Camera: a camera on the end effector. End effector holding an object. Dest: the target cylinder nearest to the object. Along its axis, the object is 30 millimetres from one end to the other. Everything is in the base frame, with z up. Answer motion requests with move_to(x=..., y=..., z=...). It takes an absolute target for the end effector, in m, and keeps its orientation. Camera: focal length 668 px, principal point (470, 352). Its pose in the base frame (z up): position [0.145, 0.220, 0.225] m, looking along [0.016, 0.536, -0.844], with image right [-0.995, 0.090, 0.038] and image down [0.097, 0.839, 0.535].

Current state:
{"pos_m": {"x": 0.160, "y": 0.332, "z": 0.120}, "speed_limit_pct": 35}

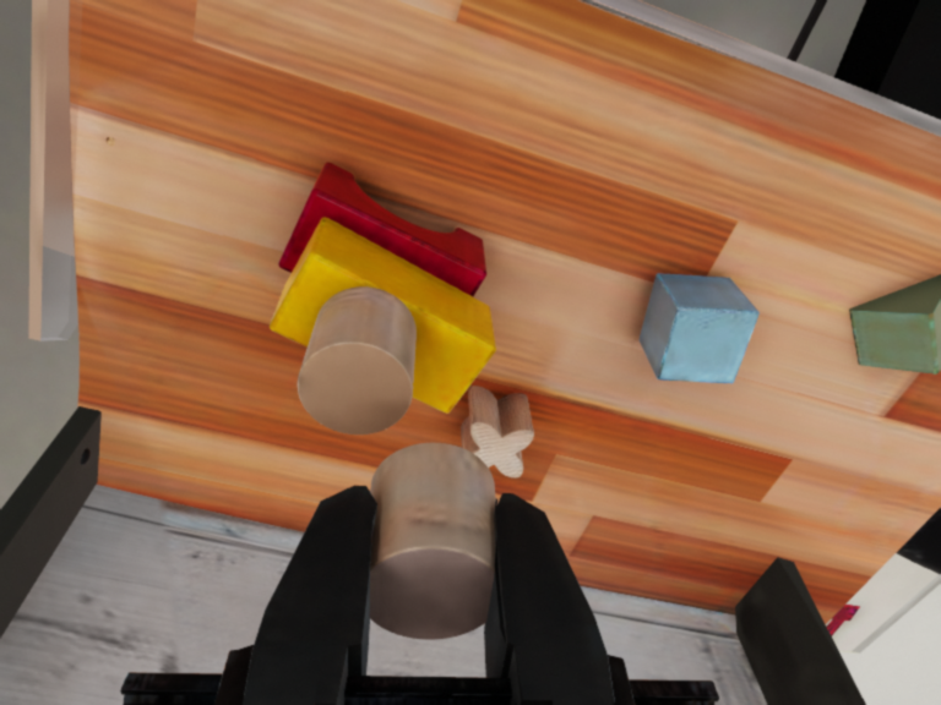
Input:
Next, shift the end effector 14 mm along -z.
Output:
move_to(x=0.160, y=0.332, z=0.106)

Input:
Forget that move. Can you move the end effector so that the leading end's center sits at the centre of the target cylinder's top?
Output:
move_to(x=0.178, y=0.316, z=0.100)
